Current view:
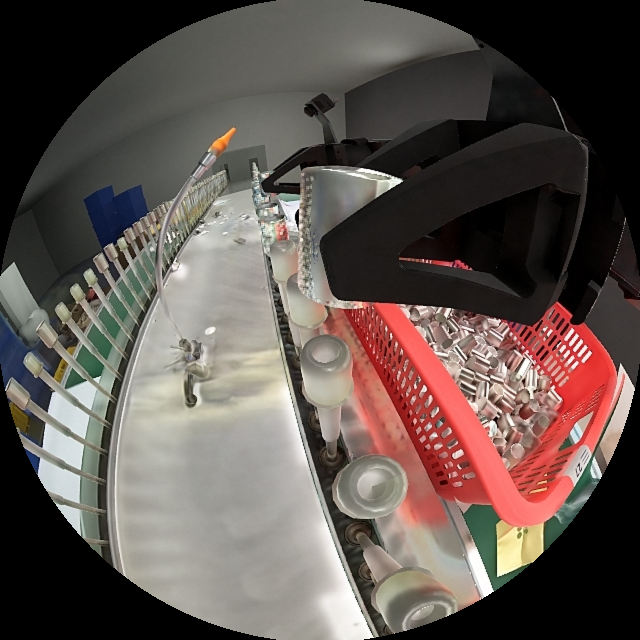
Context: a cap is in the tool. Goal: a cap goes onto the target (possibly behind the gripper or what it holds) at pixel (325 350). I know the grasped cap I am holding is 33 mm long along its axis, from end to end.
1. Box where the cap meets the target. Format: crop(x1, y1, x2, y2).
crop(130, 100, 450, 420)
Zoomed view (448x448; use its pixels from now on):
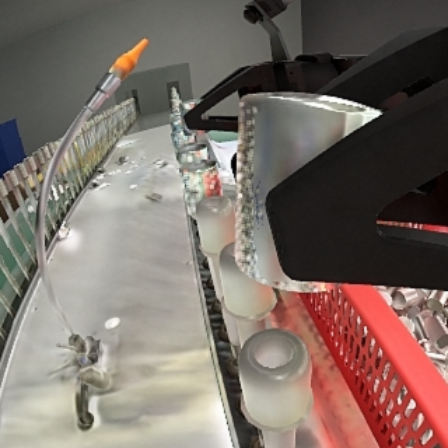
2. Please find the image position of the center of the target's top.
(274, 350)
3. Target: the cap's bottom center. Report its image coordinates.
(295, 257)
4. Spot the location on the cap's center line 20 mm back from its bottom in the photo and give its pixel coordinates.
(306, 164)
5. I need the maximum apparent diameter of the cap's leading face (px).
121
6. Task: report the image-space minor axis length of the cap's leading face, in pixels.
58
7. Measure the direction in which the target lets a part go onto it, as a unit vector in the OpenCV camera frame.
[0.04, 0.72, 0.69]
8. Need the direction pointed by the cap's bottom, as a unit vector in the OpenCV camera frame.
[-0.07, 0.78, 0.62]
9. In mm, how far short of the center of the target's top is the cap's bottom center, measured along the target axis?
27.4 mm
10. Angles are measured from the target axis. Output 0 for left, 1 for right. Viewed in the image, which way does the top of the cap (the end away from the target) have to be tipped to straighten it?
0
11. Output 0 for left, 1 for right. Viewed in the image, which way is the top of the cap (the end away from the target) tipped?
1
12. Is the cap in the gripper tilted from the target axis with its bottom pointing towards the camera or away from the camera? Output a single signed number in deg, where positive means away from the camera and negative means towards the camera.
-5.5
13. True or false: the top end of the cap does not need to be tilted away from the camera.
True
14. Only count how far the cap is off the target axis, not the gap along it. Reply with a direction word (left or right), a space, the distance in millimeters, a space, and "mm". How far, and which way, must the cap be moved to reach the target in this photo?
left 5.1 mm
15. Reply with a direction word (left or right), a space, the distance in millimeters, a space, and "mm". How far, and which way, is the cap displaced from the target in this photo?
right 5.1 mm
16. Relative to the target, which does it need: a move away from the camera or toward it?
toward
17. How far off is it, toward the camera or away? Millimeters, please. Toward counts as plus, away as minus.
-3.2 mm
